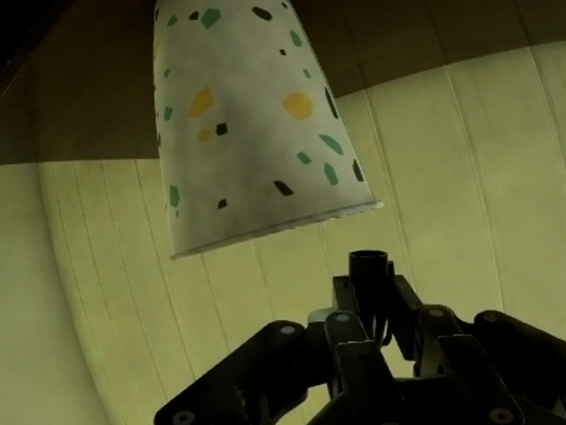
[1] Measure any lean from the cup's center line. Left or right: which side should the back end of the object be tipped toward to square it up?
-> Right

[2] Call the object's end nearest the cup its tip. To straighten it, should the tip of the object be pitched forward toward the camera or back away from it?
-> The tip should be pitched back away from the camera.

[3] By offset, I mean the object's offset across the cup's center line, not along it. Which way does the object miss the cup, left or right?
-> right
